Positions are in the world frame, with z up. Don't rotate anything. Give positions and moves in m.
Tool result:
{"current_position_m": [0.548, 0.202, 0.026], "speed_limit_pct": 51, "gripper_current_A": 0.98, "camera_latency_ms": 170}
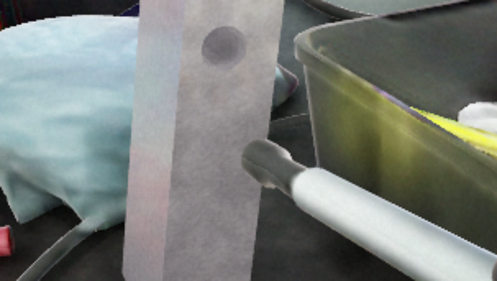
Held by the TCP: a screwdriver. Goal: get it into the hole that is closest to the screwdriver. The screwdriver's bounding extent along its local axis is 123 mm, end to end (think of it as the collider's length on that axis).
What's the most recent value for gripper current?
0.98 A
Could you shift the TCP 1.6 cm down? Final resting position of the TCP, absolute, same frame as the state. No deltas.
[0.548, 0.202, 0.010]
